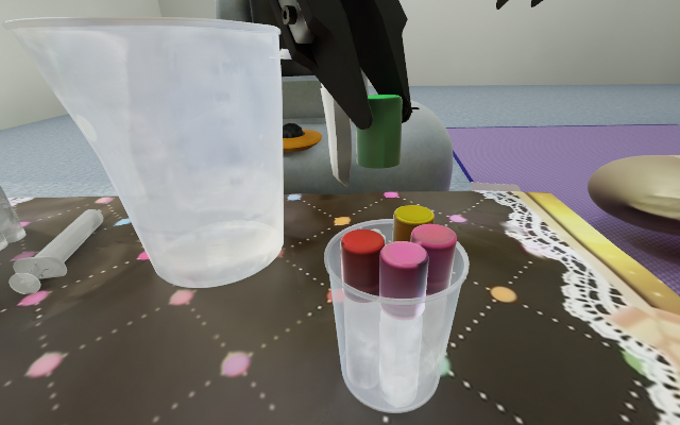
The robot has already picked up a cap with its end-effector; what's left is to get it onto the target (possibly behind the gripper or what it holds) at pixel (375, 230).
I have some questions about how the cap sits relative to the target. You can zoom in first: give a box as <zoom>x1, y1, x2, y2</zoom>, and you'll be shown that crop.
<zoom>260, 80, 460, 280</zoom>
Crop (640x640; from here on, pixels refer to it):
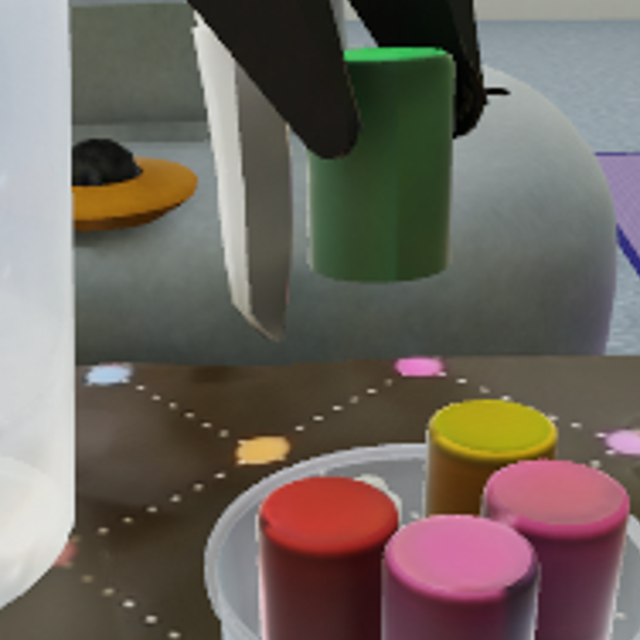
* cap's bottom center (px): [379, 262]
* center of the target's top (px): [368, 479]
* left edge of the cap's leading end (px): [309, 264]
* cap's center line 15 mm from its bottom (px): [378, 132]
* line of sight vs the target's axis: 59.4 degrees
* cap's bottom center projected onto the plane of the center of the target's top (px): [375, 486]
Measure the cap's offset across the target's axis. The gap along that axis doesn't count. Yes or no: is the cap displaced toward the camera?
Yes
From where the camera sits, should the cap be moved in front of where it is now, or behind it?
behind
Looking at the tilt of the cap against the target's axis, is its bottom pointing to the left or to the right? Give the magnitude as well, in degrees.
right, 1.0 degrees
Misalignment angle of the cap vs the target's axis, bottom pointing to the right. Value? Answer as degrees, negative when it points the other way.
1.0
